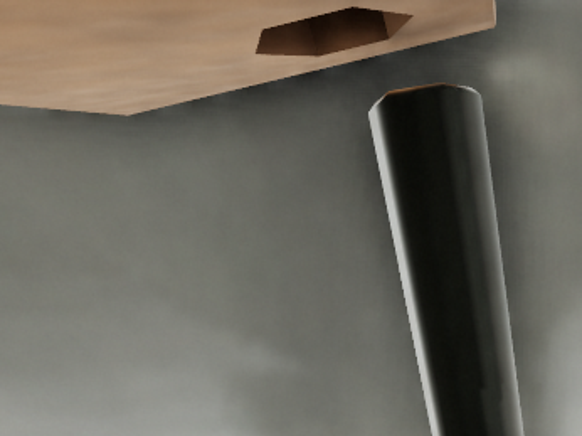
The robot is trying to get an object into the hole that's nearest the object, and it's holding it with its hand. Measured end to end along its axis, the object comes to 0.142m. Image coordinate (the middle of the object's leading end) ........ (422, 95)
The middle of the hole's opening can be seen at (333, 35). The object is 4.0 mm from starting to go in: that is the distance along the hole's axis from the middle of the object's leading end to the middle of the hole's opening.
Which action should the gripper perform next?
Tilt the object's back end 4° right and 4° to the far side, pivoting on its leading end. Move the object 5.2 mm left and 3.8 mm to the near side. Then guide it straight in.
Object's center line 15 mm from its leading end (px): (454, 288)
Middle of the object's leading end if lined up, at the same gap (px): (352, 102)
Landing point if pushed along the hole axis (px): (408, 33)
